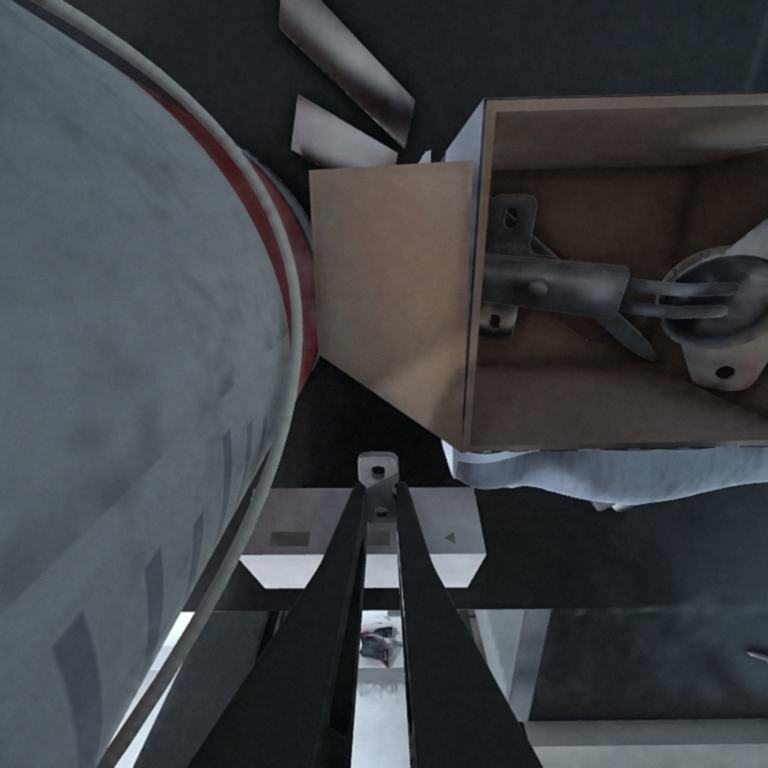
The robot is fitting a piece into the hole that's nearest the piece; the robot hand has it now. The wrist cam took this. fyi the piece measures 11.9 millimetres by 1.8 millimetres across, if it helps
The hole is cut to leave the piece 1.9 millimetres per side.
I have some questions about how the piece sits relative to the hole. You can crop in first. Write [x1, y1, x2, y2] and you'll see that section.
[300, 400, 460, 560]
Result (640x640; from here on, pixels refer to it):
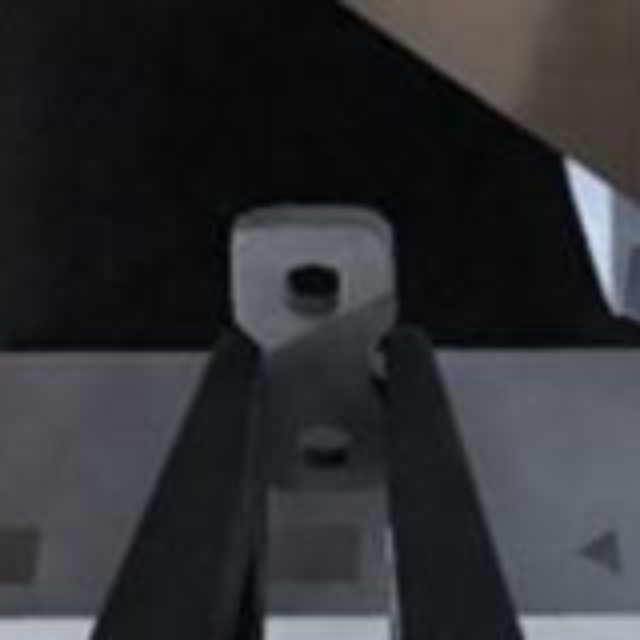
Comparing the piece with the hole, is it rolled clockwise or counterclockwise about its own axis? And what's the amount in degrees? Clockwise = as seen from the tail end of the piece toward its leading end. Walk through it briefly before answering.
Across its leading end, its midline runs from (268, 485) to (387, 484)
Matched to the hole, that would run from (268, 486) to (387, 484)
So it's rolled about 1° clockwise
Answer: Clockwise, 1 degree
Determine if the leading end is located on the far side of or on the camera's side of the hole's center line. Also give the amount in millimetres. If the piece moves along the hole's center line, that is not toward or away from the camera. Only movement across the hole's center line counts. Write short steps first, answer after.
Leading end at (327, 485), hole at (281, 553)
Gap along the axis ≈ 23.2 mm
Pushed straight in, it lands at (330, 581)
Its miss has a component of 32.2 px towards the camera
Scale that way ≈ 10.31 px/mm
Offset = 32.2 / 10.31 = 3.1 mm
Answer: Camera's side, 3.1 mm
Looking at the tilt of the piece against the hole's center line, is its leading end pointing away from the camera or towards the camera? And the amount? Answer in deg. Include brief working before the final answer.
If it were straight, the piece would be seen about 23° from end-on
It's seen about 27° from end-on
Its tail end leans 27 - 23 = 4° away from the camera, so its leading end points towards the camera
Answer: Towards, 4 degrees
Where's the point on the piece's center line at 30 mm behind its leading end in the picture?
(314, 289)
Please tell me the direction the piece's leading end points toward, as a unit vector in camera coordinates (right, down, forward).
[0.03, 0.74, 0.68]
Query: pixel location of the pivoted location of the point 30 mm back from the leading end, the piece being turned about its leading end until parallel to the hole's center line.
(323, 313)
